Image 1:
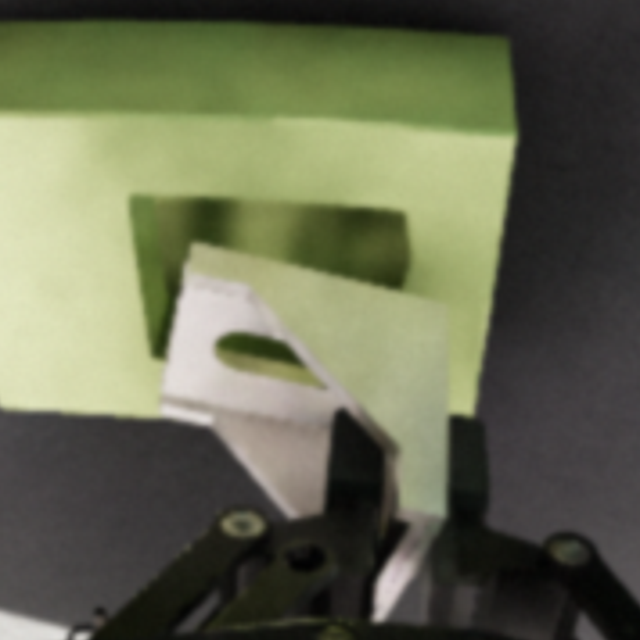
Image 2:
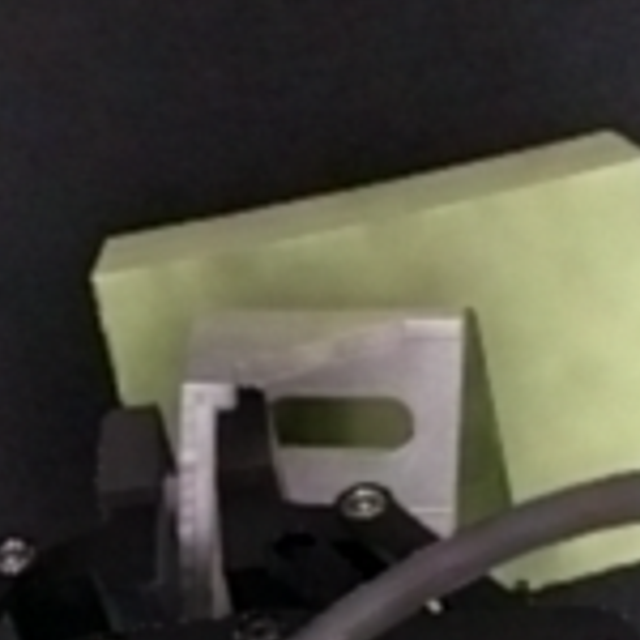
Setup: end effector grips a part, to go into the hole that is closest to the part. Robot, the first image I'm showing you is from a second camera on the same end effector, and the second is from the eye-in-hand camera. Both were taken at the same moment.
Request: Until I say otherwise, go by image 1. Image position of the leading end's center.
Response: [302, 335]
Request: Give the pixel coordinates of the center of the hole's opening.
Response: [274, 289]
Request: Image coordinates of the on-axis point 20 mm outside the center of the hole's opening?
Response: [260, 384]
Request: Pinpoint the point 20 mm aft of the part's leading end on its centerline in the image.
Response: [289, 434]
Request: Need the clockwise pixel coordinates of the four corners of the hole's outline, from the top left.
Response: [126, 194], [421, 208], [406, 375], [151, 359]
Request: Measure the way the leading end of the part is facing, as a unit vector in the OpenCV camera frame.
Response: [0.10, -0.80, 0.59]
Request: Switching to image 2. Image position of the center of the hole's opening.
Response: [358, 443]
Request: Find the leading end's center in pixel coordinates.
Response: [321, 412]
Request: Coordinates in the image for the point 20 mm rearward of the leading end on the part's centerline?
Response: [327, 458]
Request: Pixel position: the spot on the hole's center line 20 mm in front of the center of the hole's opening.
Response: [369, 494]
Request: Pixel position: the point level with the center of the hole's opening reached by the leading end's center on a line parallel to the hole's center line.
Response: [320, 406]
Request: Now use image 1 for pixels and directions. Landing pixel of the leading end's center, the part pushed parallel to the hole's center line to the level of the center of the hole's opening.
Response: [303, 324]
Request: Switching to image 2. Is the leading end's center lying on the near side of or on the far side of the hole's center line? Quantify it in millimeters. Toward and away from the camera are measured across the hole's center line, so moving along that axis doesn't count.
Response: 7 mm to the near side
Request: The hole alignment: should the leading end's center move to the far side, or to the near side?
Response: far side
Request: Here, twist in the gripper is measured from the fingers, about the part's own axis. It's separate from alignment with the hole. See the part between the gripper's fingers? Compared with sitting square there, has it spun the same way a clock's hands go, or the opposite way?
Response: It has spun the same way as a clock's hands, by 12°.
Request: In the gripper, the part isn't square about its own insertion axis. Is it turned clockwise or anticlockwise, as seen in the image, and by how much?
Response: clockwise, 12°
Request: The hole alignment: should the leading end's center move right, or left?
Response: right
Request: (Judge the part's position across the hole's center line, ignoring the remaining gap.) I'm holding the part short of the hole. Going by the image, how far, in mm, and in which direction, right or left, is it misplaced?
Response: 5 mm, left
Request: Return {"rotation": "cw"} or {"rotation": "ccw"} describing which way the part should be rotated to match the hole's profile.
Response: {"rotation": "ccw"}
